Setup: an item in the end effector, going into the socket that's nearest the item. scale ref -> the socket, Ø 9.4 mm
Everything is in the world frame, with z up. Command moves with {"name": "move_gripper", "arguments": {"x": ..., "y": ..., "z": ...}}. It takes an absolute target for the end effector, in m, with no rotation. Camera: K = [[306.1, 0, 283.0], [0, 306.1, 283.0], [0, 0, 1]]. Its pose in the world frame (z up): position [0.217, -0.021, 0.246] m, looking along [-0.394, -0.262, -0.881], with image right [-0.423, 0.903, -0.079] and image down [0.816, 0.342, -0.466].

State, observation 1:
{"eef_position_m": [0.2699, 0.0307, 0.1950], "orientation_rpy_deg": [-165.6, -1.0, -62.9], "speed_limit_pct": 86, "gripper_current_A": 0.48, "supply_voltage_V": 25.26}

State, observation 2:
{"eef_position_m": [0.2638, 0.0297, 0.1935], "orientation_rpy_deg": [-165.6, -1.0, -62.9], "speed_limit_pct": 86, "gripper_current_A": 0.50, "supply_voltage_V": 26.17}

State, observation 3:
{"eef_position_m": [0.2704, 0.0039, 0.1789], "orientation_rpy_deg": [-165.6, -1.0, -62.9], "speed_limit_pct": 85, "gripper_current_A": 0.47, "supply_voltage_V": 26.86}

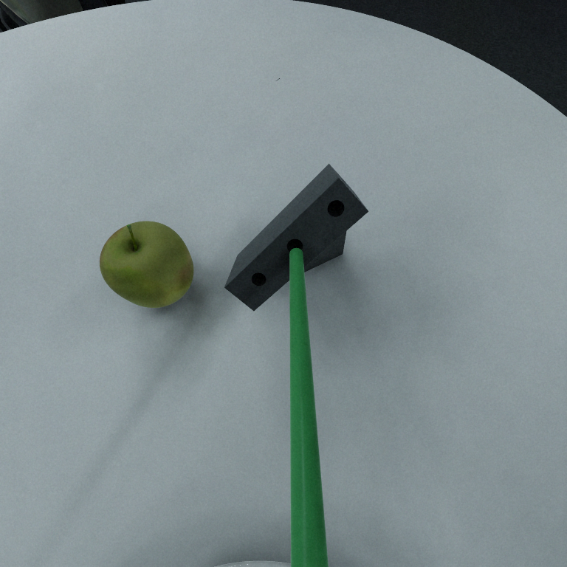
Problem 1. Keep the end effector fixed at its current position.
{"name": "move_gripper", "arguments": {"x": 0.2704, "y": 0.0039, "z": 0.1789}}

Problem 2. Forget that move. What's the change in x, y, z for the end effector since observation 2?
[0.0066, -0.0258, -0.0146]

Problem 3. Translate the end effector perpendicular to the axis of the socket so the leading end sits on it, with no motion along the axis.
{"name": "move_gripper", "arguments": {"x": 0.2693, "y": 0.0027, "z": 0.1812}}
